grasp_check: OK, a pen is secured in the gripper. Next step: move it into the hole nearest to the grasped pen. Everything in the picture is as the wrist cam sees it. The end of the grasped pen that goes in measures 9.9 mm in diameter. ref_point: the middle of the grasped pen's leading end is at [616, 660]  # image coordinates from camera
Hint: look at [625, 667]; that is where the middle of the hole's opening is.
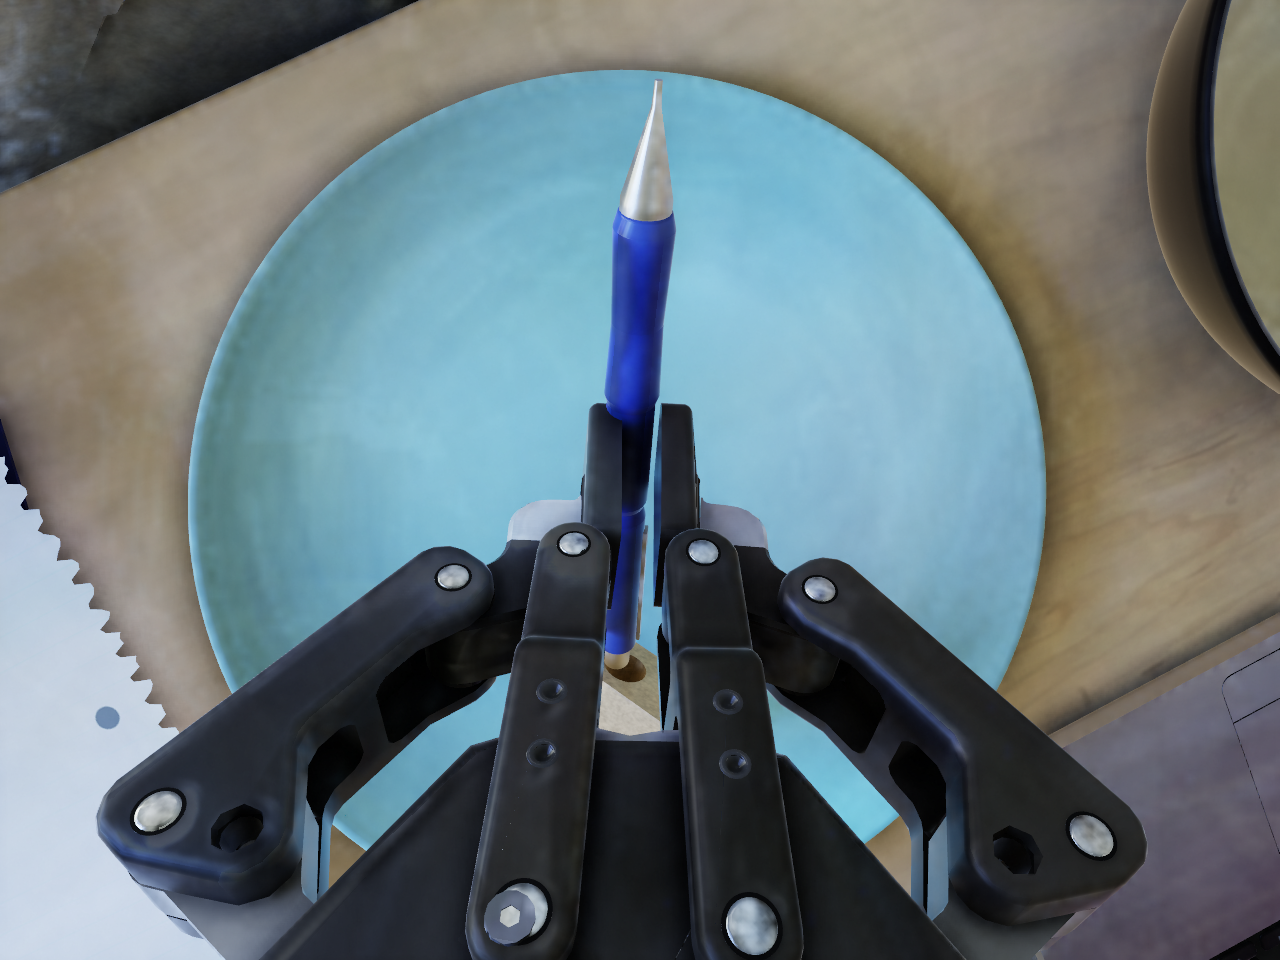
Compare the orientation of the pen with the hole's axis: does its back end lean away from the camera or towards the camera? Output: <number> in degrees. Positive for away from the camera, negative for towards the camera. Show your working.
If it were straight, the pen would be seen about 53° from end-on
It's seen about 36° from end-on
Its back end leans 53 - 36 = 17° towards the camera, so its leading end points away from the camera
Final answer: -17
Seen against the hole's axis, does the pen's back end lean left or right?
left
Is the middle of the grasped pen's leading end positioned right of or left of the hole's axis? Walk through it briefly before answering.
Leading end at [616, 660], hole at [625, 667]
Gap along the axis ≈ 1.6 mm
Pushed straight in, it lands at [614, 665]
Its miss has a component of 10.9 px left
Scale that way ≈ 3.72 px/mm
Offset = 10.9 / 3.72 = 2.9 mm
Final answer: left
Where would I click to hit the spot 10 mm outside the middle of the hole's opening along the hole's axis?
[636, 638]
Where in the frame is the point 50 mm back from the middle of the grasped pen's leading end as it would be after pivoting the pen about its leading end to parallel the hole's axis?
[672, 502]
